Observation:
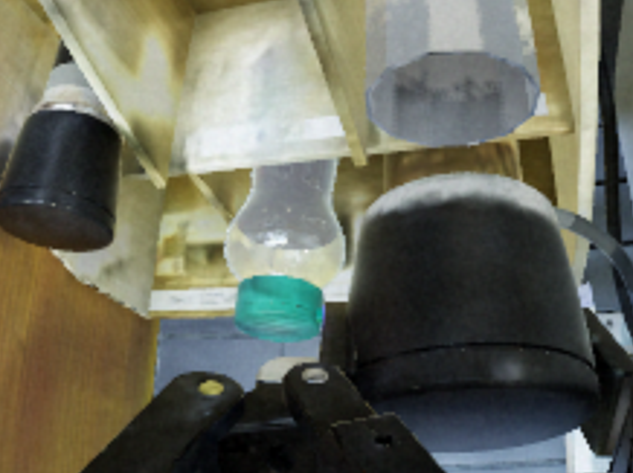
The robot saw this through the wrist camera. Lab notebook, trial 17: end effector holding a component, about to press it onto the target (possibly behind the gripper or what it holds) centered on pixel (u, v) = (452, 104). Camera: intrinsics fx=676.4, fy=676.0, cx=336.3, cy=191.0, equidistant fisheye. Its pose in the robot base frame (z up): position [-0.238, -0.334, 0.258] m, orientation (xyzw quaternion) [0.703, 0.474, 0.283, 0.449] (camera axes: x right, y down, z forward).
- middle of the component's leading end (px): [458, 228]
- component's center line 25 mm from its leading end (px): [462, 318]
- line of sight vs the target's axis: 57°
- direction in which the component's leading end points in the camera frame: [0.05, -0.83, 0.56]
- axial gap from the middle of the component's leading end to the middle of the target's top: 36 mm
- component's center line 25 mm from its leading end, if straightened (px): [462, 323]
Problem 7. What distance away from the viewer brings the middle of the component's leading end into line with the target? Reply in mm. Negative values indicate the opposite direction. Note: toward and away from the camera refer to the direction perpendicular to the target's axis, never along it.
-2
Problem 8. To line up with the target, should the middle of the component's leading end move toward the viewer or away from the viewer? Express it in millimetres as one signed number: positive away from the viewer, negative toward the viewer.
-2
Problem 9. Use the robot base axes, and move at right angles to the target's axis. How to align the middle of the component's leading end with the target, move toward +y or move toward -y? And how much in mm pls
+y, 1 mm
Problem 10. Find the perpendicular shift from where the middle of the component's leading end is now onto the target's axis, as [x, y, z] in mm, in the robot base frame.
[-1.9, 1.0, 0.0]
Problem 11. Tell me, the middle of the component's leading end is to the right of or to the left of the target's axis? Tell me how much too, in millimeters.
left, 1 mm
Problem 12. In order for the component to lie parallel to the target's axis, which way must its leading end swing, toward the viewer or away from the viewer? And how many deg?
toward, 8°
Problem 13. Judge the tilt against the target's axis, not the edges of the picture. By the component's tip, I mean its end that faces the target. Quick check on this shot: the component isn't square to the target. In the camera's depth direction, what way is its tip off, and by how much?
Away from the camera, 8°
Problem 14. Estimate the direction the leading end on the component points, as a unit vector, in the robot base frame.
[0.14, -0.04, -0.99]
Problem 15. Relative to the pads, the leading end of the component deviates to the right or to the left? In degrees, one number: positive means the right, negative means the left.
1
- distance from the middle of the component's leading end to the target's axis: 2 mm
